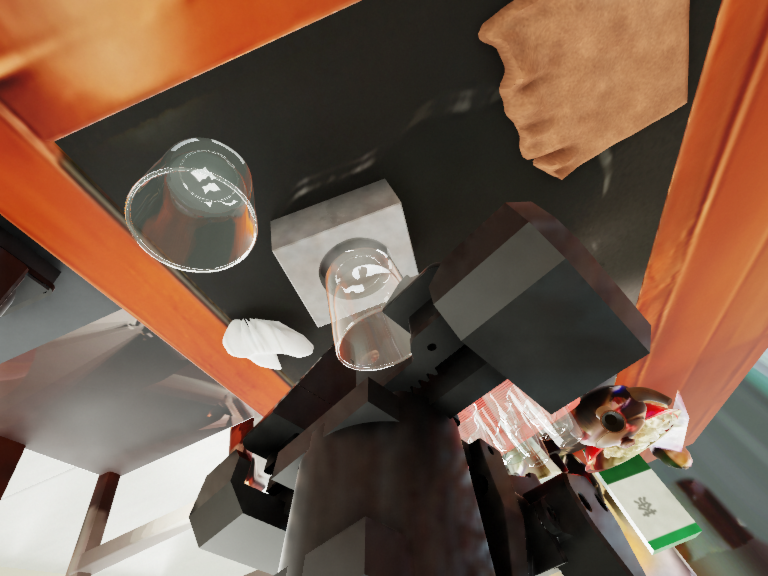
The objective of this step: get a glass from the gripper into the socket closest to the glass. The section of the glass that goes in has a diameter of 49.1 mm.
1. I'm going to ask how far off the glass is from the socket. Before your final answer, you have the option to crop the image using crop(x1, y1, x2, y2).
crop(250, 200, 440, 390)
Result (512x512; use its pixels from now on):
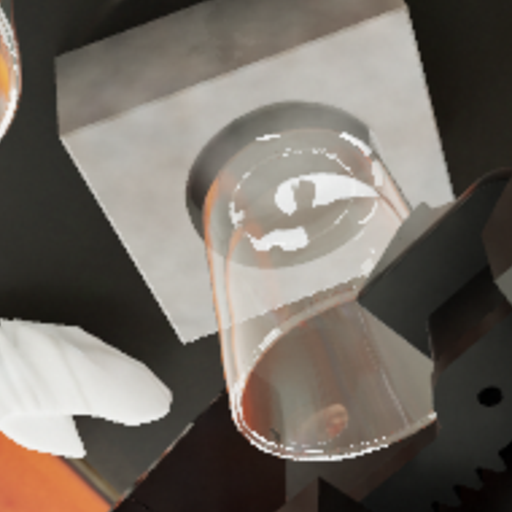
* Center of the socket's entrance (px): (287, 189)
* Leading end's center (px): (292, 198)
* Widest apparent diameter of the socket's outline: 204 px
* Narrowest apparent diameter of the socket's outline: 161 px
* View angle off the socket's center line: 38°
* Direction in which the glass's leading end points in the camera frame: [-0.31, -0.67, 0.67]
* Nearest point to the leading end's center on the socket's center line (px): (290, 200)
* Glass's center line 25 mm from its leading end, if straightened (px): (315, 263)
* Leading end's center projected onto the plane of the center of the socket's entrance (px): (288, 188)
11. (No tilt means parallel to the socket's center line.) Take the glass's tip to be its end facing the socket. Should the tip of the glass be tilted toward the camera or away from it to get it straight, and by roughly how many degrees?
Away from the camera, 5°
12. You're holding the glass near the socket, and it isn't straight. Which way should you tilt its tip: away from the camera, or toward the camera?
away
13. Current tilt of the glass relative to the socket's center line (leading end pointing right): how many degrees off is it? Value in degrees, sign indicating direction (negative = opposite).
-1
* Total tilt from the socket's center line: 5°
